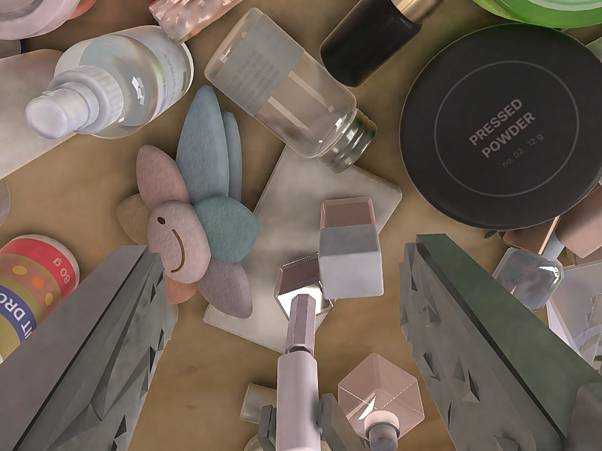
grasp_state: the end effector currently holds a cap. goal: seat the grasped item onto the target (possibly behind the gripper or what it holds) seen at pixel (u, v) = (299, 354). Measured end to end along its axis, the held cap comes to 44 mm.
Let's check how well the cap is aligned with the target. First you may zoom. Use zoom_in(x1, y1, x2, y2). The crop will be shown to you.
zoom_in(180, 261, 370, 451)
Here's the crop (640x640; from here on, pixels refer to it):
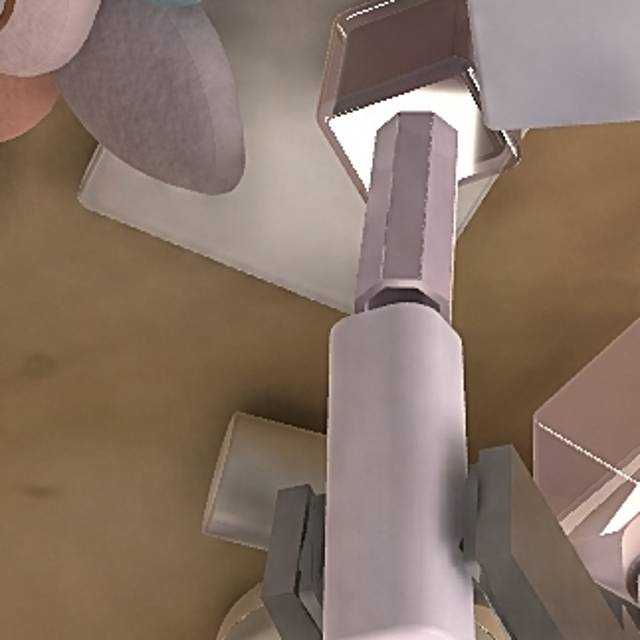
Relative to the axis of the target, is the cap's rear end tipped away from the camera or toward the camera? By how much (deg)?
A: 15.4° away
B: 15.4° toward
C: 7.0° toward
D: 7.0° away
A
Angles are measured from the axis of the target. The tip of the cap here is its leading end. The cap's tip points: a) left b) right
a
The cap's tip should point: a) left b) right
b
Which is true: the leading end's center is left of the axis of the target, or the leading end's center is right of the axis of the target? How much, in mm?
Left, 0.6 mm
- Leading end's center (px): (396, 336)
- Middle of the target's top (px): (402, 316)
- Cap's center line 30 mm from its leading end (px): (398, 551)
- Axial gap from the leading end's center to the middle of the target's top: 4.1 mm
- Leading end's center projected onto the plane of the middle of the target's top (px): (398, 315)
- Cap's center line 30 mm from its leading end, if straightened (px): (379, 513)
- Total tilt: 16.3°
